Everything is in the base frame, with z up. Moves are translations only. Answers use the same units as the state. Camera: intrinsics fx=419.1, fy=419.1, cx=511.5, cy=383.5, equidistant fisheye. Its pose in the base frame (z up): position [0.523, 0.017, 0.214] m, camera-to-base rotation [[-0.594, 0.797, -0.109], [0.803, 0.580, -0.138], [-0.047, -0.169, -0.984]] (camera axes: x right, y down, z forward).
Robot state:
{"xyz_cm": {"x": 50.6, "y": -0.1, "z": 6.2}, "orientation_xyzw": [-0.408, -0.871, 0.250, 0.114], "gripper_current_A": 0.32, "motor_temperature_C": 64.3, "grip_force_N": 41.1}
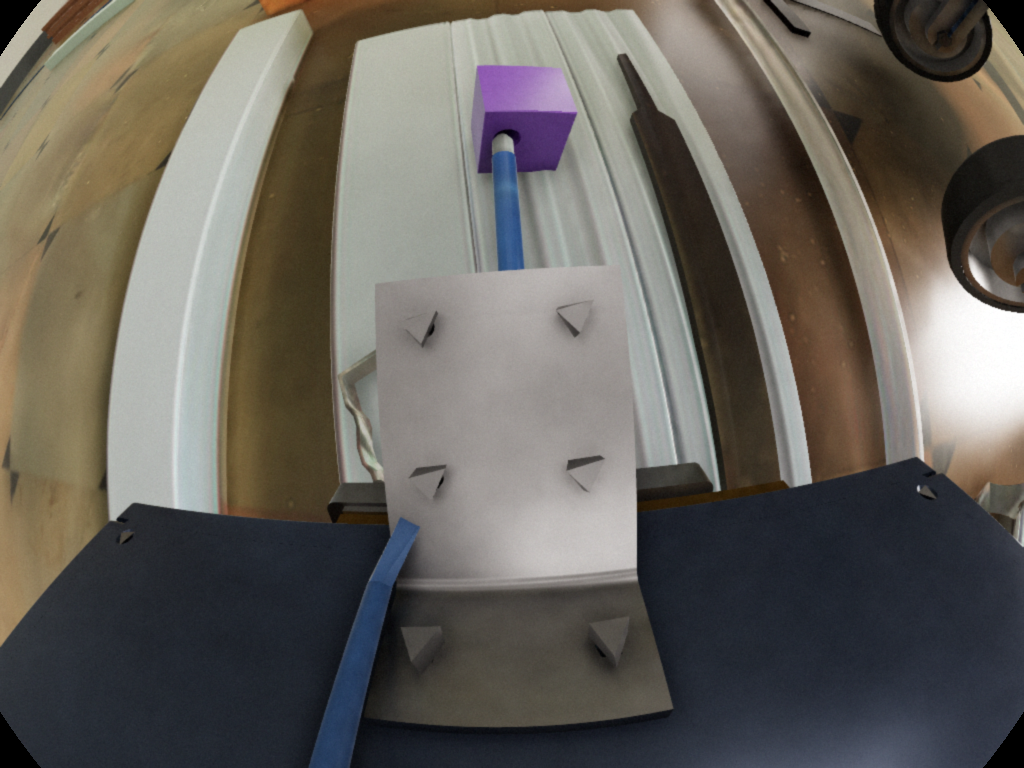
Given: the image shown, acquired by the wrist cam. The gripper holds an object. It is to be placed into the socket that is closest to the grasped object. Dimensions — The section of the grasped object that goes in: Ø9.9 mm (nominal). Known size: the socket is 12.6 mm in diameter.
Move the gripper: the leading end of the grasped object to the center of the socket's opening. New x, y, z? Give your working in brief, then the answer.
Now at {"x": 50.6, "y": -0.1, "z": 6.2}
Move by {"x": -0.3, "y": 0.0, "z": -0.4}
x: 50.6 - 0.3 = 50.3
y: -0.1 + 0.0 = -0.1
z: 6.2 - 0.4 = 5.8
=> {"x": 50.3, "y": -0.1, "z": 5.8}
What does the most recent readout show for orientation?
[-0.408, -0.871, 0.250, 0.114]
